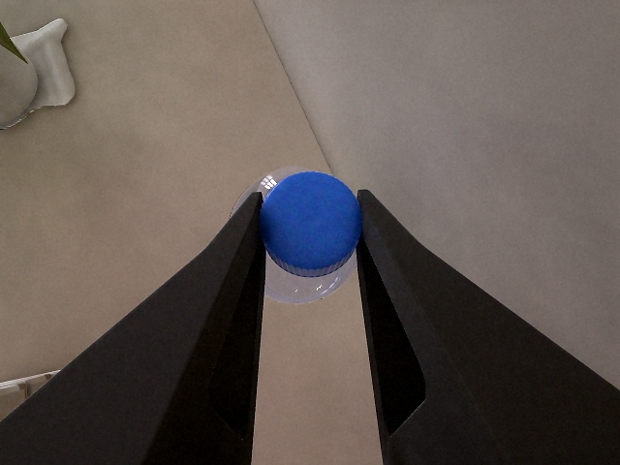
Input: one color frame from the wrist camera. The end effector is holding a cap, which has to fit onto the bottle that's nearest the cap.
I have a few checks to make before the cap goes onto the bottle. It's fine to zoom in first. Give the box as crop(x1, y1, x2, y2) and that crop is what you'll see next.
crop(150, 130, 430, 410)
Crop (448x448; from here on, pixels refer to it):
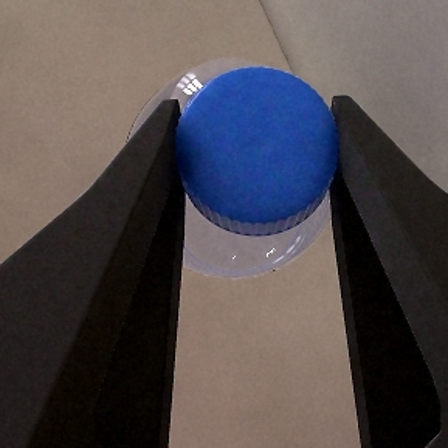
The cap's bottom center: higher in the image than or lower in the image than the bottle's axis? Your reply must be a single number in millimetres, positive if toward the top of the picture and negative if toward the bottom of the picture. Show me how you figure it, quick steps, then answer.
Bottom at (256, 160), bottle at (228, 114)
Gap along the axis ≈ 6.1 mm
Pushed straight on, it lands at (255, 167)
Its miss has a component of 52.1 px toward the bottom of the picture
Scale that way ≈ 4.68 px/mm
Offset = 52.1 / 4.68 = 11.1 mm
Final answer: -11.1
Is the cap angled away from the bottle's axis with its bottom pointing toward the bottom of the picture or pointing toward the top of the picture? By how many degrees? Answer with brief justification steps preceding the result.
Bottom at (256, 160)
10 mm back along its center line: (257, 145)
If it were straight, that would be at (257, 148)
The difference has a component of 3.3 px toward the top of the picture
At about 5.53 px/mm, that's 3.3 / 5.53 = 0.6 mm
Its back end leans asin(0.6 / 10) = 3° that way, so its bottom points toward the bottom of the picture
Final answer: down, 3°
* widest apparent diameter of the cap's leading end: 153 px
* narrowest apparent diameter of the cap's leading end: 146 px
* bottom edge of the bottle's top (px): (228, 175)
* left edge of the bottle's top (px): (166, 114)
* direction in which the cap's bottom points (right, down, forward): [-0.01, 0.27, 0.96]
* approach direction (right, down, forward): [-0.02, 0.21, 0.98]
